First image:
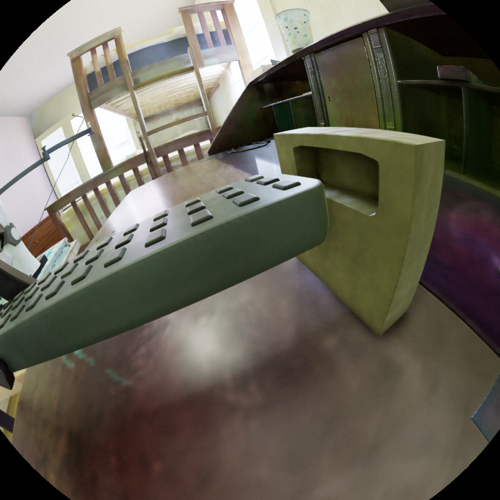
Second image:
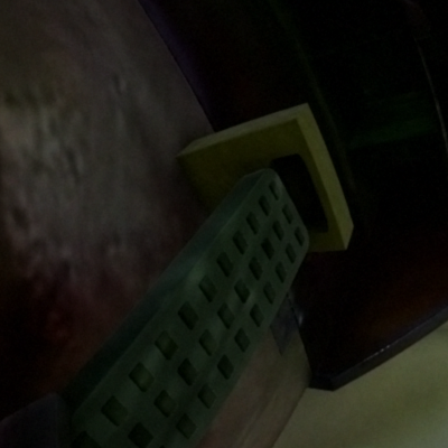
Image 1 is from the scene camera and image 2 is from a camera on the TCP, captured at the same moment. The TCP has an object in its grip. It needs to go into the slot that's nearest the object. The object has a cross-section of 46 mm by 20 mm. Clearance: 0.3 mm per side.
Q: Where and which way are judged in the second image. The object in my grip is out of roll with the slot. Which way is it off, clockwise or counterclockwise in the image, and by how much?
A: Counterclockwise, by 6°.
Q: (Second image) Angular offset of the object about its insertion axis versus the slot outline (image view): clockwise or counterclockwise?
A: counterclockwise
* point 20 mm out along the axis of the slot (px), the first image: (284,189)
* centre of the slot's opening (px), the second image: (299,196)
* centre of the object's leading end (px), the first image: (297,196)
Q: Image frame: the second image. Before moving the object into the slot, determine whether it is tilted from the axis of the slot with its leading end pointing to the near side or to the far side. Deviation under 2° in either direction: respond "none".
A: none
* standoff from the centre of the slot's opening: 1.35 cm
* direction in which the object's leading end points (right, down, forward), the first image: [0.90, -0.40, 0.18]
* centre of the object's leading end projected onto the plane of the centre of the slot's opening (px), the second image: (287,192)
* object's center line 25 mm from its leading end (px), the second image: (261,236)
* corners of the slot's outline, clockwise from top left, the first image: (292,144), (378,156), (377,220), (299,186)
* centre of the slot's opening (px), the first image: (329,174)
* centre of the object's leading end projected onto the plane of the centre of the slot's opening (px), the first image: (324,186)
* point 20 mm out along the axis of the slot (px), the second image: (288,218)
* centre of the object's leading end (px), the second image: (279,206)
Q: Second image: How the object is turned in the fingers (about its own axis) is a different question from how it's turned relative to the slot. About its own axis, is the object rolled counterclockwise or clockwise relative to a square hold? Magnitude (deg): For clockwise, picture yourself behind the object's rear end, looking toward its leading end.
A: 7° counterclockwise
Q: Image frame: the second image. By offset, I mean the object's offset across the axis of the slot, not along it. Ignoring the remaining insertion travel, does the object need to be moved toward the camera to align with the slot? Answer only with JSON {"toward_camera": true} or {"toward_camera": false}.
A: {"toward_camera": true}
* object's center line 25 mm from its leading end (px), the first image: (235,220)
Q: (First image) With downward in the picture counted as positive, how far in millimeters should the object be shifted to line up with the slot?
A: -3.9 mm
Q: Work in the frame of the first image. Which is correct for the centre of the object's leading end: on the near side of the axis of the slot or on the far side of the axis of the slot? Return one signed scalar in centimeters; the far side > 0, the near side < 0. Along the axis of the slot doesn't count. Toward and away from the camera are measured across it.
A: 0.58
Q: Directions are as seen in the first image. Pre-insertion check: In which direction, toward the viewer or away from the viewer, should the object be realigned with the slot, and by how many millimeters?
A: Toward the viewer, 5.8 mm
